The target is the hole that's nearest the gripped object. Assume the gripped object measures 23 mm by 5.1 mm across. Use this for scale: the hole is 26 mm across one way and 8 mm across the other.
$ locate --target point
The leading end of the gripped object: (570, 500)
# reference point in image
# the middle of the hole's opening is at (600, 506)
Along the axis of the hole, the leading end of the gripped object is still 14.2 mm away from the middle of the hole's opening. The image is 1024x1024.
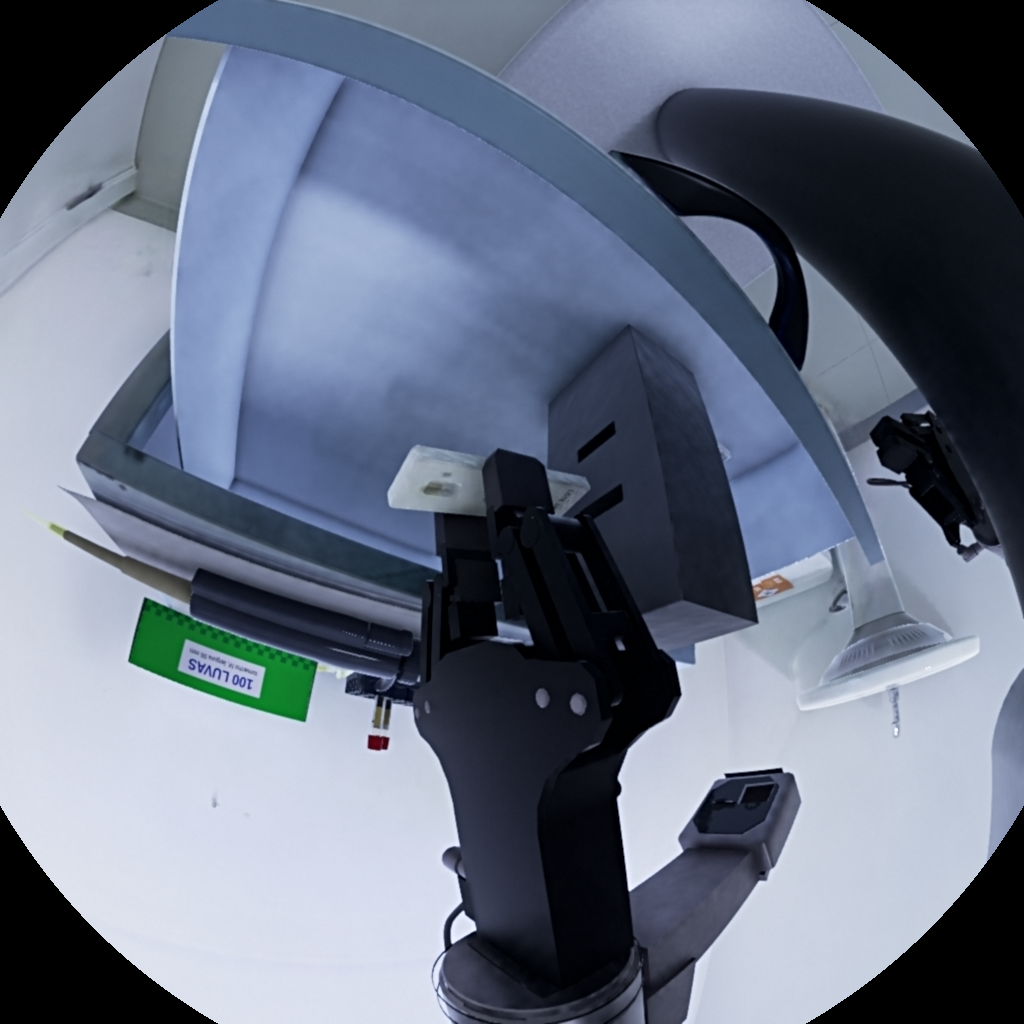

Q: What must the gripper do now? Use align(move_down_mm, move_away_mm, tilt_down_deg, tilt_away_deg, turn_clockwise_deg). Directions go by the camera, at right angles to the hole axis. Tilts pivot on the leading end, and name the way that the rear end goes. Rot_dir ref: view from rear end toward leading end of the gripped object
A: align(-2.6, 0.9, -11, 15, 11)
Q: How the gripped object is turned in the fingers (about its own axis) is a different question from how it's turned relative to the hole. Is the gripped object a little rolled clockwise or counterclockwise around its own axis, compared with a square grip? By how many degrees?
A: counterclockwise, 10 degrees
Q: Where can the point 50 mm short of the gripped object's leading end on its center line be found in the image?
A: (455, 484)
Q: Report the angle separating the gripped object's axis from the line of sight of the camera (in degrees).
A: 45 degrees
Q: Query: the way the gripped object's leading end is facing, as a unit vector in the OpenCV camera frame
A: [0.79, 0.08, 0.60]
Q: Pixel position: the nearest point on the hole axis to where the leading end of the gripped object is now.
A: (572, 493)
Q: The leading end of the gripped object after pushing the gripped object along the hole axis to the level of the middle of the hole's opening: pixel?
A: (598, 512)
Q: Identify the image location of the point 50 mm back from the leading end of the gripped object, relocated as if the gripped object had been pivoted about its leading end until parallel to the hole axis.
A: (450, 450)
